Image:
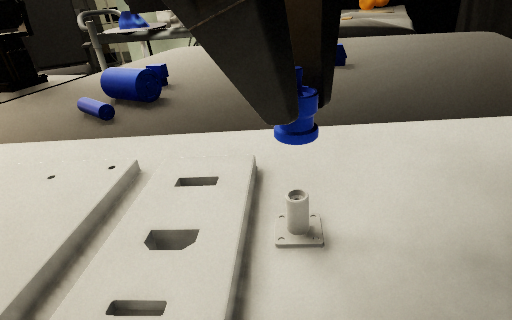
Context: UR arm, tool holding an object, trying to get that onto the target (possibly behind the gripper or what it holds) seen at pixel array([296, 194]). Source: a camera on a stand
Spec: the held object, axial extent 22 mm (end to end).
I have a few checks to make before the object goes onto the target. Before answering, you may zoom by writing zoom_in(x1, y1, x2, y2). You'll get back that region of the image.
zoom_in(160, 30, 400, 270)
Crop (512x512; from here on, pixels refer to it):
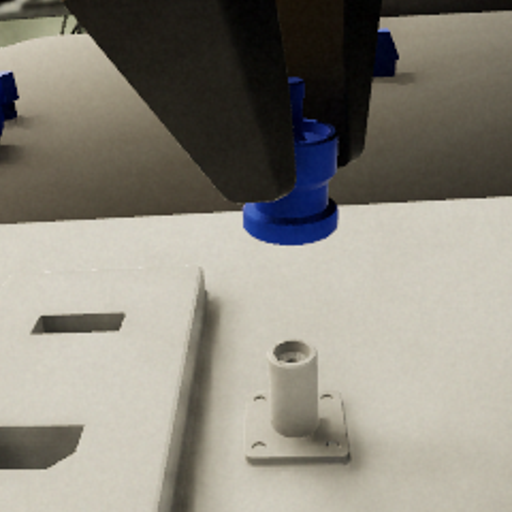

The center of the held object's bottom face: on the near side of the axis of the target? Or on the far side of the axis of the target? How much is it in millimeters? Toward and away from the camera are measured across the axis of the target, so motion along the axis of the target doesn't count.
Far side, 2.6 mm

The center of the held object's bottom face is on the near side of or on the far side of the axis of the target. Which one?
Far side

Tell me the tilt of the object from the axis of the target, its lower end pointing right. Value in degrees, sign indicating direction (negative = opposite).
-2

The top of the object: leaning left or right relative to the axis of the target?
Right
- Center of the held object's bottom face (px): [289, 226]
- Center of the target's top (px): [292, 351]
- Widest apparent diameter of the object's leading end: 95 px
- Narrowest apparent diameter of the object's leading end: 39 px
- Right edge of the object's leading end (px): [337, 225]
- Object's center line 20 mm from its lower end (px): [291, 95]
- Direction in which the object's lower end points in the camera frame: [0.05, 0.88, 0.48]
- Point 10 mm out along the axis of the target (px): [290, 300]
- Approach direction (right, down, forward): [0.09, 0.88, 0.47]
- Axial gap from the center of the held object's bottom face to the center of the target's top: 21.7 mm
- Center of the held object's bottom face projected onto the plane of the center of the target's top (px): [294, 342]
